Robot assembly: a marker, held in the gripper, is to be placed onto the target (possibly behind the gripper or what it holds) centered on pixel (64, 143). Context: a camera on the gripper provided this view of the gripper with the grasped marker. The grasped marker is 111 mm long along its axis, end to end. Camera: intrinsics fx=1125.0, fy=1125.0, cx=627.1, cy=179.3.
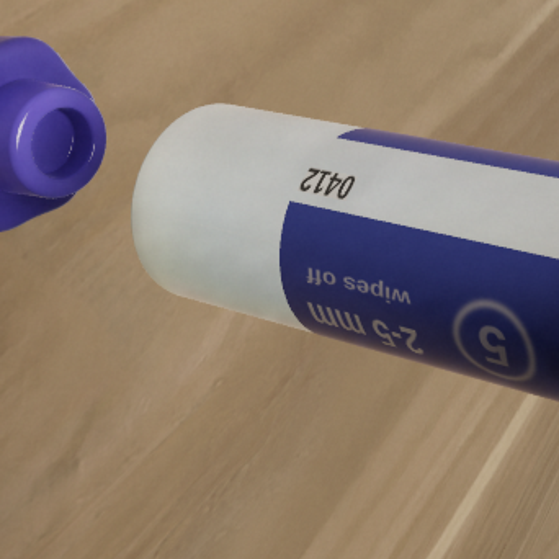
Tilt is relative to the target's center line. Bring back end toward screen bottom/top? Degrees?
Toward screen top, 2°
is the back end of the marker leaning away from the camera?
no
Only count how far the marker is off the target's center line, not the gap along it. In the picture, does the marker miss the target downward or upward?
It misses downward in the picture.
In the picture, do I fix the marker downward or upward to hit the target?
Fix it upward in the picture.
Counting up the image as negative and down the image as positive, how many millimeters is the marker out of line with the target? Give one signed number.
+2.8 mm
